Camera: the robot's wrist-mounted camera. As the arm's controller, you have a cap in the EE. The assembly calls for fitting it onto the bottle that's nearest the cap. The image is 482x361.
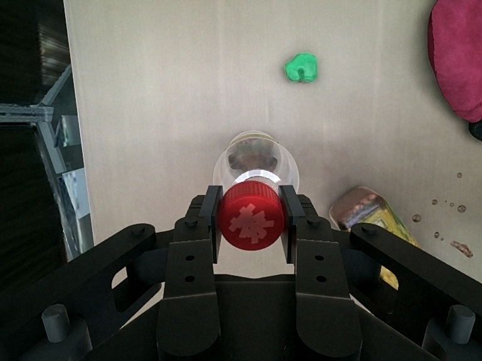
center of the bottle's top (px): (258, 205)
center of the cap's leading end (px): (250, 208)
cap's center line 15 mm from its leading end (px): (251, 223)
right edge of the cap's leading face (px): (281, 206)
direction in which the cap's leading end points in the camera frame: [0.01, -0.37, 0.93]
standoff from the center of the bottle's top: 5 mm
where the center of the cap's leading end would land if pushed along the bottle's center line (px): (250, 205)
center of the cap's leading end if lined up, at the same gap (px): (259, 208)

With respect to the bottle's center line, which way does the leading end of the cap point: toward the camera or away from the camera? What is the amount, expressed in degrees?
toward, 11°

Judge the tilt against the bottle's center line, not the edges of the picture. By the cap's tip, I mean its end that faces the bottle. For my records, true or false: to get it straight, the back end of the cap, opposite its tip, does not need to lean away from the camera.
True
